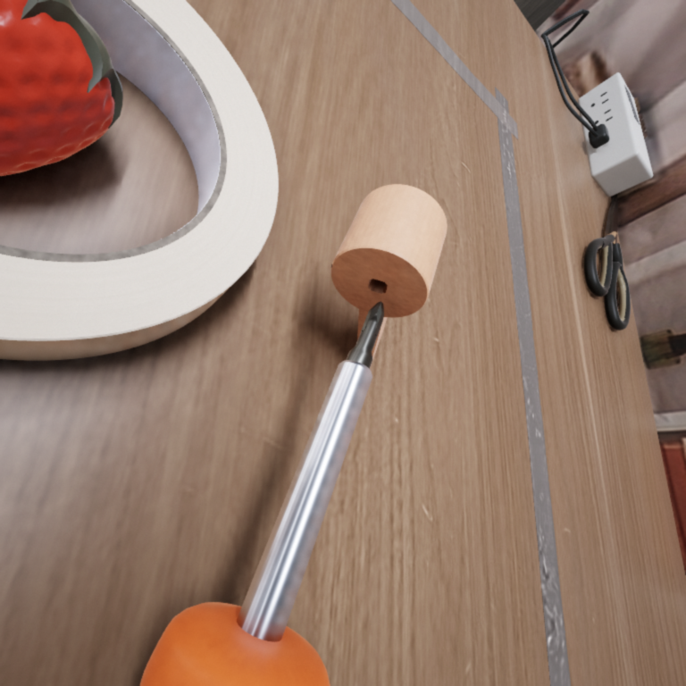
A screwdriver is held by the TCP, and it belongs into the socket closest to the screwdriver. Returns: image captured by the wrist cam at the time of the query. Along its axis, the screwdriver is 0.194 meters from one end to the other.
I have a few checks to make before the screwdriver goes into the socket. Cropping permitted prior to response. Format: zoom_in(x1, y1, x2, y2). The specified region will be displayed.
zoom_in(300, 230, 480, 410)
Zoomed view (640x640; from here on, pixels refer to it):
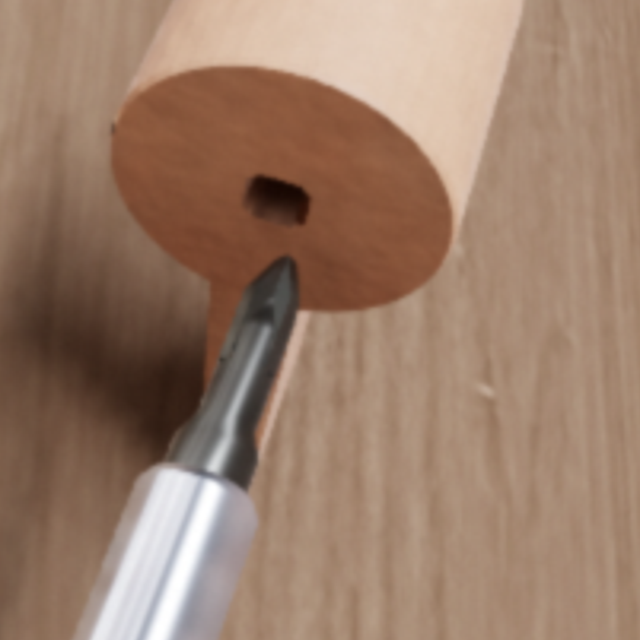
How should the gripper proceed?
Swing the screwdriver's tail end 3.9 degrees toward the viewer, pivoting on its leading end. Shift the screwdriver 2 mm to the left and 3 mm away from the viewer. Then slide it straight in.
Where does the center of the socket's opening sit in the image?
(275, 201)
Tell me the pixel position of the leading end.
(287, 260)
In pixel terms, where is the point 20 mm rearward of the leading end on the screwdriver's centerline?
(195, 503)
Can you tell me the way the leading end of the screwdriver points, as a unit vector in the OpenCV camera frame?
[0.35, -0.84, 0.41]
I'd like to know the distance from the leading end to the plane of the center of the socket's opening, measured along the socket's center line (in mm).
7 mm
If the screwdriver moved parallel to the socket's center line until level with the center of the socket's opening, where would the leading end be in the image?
(314, 187)
